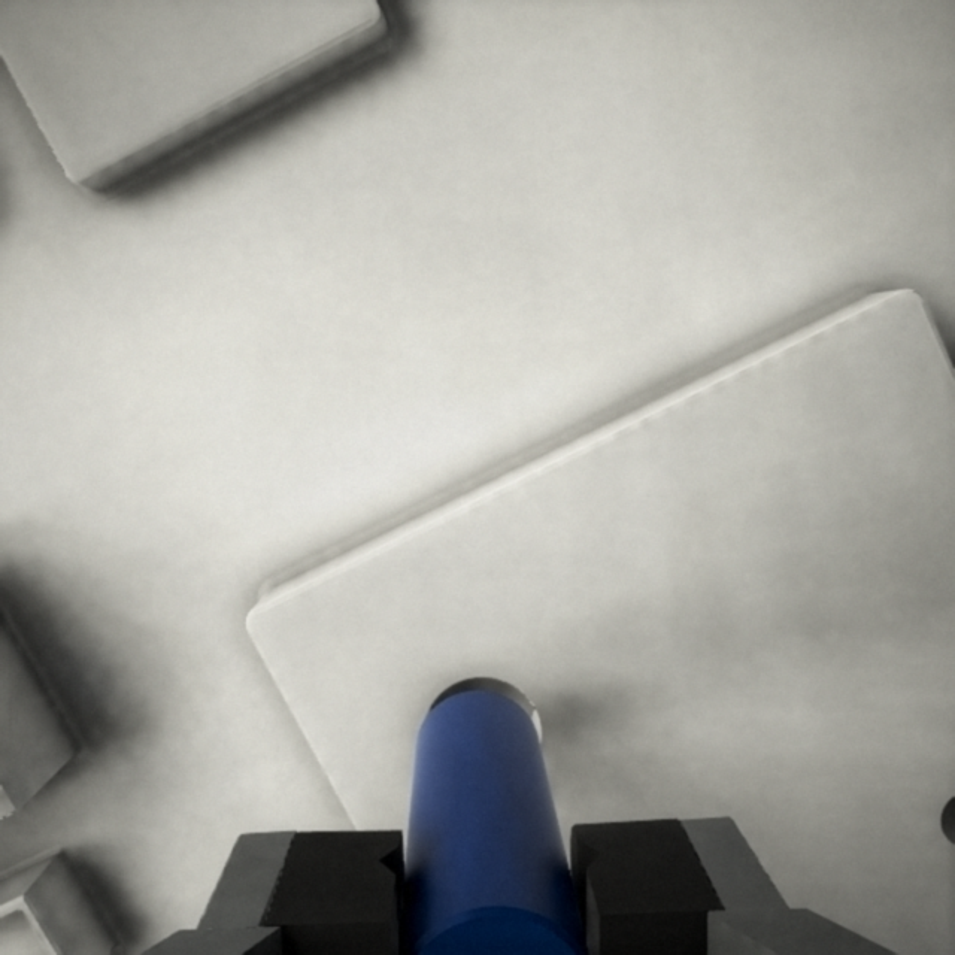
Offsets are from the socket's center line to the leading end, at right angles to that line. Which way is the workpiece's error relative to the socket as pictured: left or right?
Left
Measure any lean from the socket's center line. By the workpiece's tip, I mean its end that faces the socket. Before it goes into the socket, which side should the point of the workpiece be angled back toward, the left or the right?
It should be angled back toward the right.
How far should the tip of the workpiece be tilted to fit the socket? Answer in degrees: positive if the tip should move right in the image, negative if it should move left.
+2.1°
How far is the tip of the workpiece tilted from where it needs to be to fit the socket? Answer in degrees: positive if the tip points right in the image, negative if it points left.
-2.1°
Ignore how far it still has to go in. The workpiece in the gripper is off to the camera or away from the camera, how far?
To the camera, 3.8 mm.
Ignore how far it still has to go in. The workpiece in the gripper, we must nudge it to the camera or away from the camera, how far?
Away from the camera, 3.8 mm.
